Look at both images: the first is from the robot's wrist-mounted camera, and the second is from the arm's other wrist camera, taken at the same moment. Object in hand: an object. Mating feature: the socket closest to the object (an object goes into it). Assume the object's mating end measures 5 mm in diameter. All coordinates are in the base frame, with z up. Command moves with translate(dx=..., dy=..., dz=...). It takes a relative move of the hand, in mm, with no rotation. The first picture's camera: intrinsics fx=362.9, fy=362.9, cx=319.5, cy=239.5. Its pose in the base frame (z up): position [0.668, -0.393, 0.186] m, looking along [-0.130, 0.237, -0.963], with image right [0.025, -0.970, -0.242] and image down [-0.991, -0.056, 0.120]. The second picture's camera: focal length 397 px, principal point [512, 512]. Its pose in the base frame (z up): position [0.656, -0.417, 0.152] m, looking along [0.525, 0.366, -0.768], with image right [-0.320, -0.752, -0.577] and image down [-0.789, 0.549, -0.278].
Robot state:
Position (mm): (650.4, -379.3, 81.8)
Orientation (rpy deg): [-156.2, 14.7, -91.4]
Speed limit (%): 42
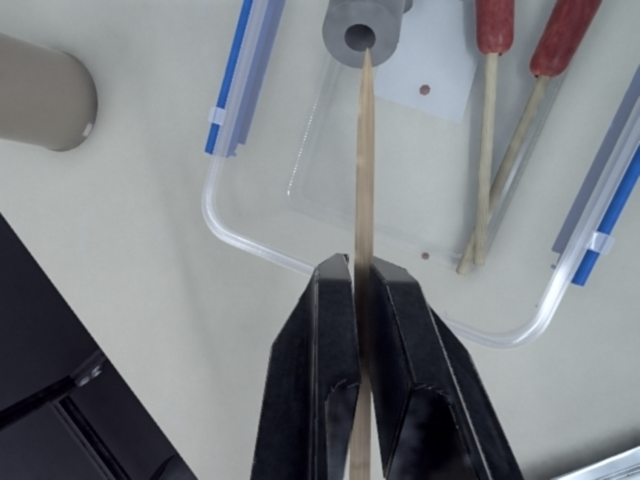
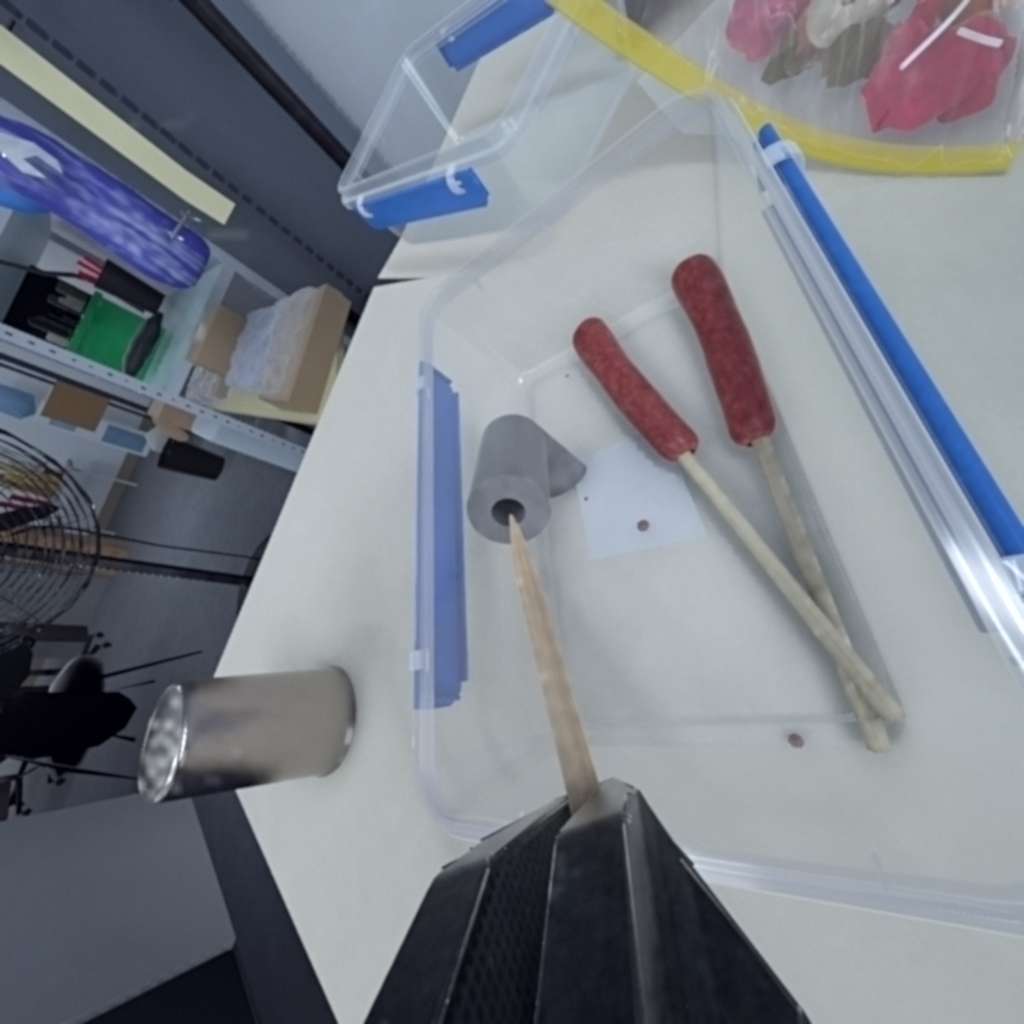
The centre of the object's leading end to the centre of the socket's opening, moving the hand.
translate(dx=5.0, dy=3.4, dz=-6.0)
